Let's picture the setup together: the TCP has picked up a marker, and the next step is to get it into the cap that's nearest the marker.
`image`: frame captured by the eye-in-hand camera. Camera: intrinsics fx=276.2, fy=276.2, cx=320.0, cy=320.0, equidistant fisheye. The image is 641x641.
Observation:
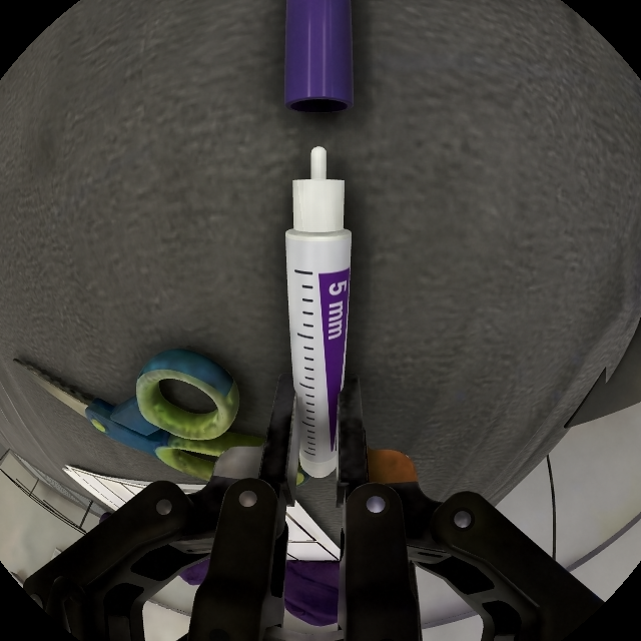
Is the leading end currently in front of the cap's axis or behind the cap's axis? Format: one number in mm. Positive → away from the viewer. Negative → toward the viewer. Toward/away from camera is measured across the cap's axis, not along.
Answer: -2
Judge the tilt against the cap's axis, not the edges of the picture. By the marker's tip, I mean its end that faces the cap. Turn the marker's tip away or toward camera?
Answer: toward
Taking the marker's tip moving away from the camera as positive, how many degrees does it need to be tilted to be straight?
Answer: -2°
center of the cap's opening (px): [318, 106]
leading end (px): [318, 146]
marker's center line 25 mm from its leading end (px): [318, 253]
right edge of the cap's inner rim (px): [347, 106]
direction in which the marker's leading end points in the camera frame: [0.00, -0.88, -0.47]
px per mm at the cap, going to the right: 4.5
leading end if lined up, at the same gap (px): [319, 147]
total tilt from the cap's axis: 2 degrees
